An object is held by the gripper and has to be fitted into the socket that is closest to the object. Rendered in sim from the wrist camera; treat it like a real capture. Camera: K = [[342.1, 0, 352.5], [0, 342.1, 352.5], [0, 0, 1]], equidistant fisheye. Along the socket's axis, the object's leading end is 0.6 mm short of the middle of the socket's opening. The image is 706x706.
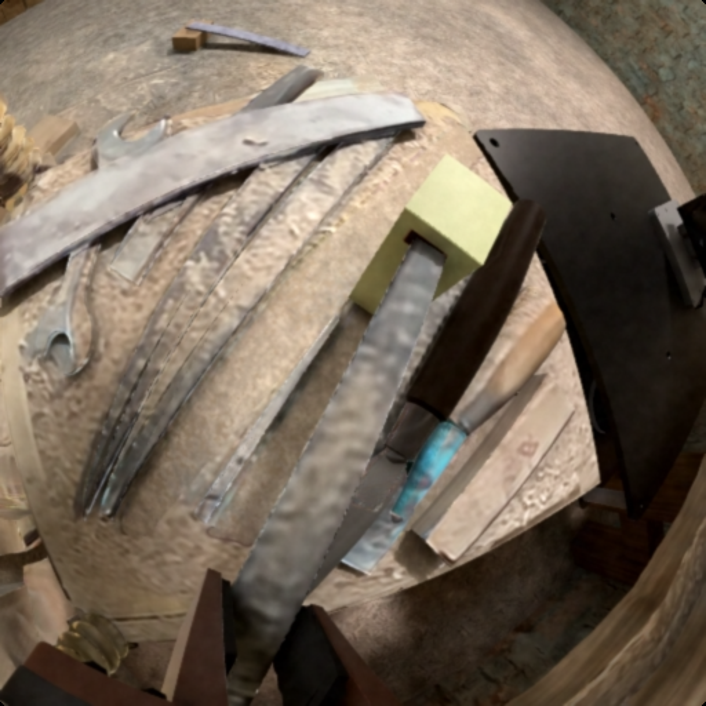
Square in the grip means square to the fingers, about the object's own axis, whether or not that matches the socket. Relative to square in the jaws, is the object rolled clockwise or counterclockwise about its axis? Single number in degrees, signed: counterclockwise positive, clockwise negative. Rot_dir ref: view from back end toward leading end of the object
10.3

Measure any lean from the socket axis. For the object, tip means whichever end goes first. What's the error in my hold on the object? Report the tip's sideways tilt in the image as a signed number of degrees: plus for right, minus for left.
-7.2°

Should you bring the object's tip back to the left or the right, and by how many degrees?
The right, 7.2°

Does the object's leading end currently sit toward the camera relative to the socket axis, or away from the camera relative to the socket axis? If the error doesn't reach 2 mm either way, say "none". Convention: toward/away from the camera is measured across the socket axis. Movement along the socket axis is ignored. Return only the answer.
none

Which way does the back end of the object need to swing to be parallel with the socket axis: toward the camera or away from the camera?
away

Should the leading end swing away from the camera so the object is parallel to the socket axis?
no

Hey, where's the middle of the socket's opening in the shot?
(424, 247)

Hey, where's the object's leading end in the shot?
(427, 250)

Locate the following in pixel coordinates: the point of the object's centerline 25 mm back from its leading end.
(404, 304)

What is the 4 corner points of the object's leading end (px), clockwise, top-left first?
(415, 236), (448, 253), (439, 264), (408, 247)

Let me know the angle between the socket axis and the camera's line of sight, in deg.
53.6

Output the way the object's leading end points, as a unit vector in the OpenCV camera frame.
[0.41, -0.86, 0.31]
